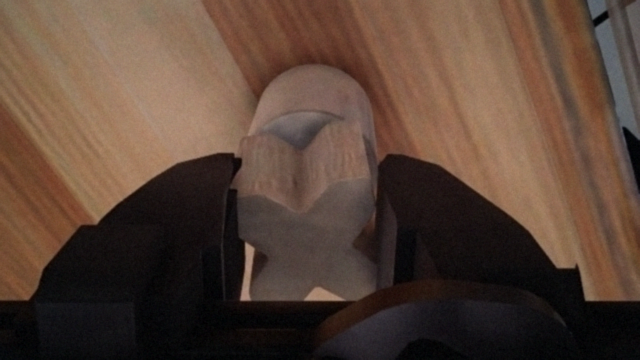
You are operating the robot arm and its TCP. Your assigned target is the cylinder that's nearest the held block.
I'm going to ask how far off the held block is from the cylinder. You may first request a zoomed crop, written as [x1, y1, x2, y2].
[180, 30, 450, 300]
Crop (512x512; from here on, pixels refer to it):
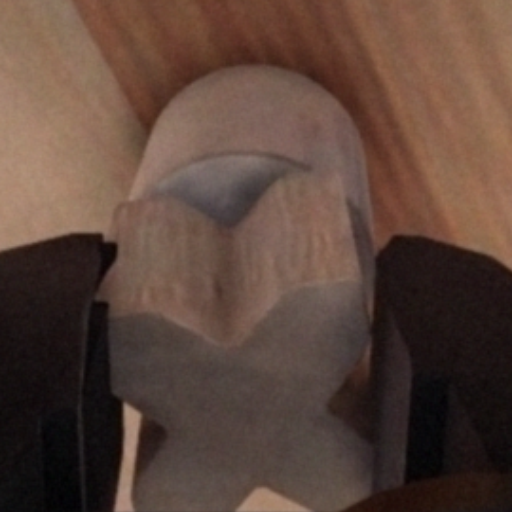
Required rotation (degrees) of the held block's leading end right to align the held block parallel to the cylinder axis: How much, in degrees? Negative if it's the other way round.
3
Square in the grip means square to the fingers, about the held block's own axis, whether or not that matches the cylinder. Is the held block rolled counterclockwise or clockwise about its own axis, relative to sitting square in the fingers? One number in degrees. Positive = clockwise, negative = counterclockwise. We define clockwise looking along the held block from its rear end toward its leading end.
-11
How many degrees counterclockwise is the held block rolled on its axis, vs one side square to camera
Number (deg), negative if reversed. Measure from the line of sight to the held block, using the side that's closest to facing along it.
9
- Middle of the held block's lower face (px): x=244, y=290
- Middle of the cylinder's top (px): x=244, y=274
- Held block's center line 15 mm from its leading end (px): x=245, y=365
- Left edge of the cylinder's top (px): x=112, y=259
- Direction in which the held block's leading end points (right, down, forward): [-0.02, -0.47, 0.88]
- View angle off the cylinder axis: 28 degrees
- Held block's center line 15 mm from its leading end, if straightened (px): x=236, y=366
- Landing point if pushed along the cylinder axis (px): x=246, y=275
